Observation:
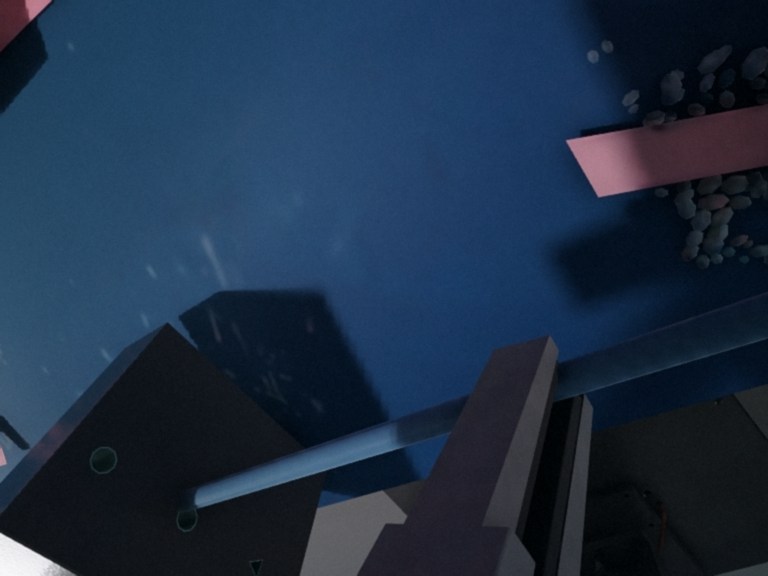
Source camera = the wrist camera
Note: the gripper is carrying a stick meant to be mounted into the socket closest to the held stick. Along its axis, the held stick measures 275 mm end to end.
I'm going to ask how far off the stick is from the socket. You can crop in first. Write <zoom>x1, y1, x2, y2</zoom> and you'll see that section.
<zoom>130, 430, 250, 550</zoom>
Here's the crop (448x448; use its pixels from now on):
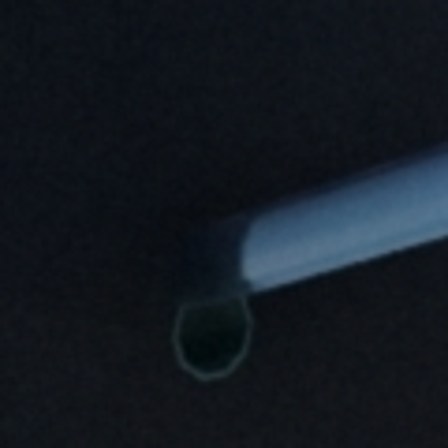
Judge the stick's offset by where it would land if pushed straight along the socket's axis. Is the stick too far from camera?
No
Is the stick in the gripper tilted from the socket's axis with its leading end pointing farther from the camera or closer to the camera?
Farther
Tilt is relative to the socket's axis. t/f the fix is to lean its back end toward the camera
false
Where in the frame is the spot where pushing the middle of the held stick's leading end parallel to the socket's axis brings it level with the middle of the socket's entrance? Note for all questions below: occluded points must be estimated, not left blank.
(181, 273)
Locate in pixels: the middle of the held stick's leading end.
(199, 267)
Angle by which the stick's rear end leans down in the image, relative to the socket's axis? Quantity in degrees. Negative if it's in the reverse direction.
1
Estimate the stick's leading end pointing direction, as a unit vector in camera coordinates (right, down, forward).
[-0.78, 0.41, 0.47]
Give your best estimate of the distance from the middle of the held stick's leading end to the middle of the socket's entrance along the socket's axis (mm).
3 mm
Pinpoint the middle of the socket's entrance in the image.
(213, 329)
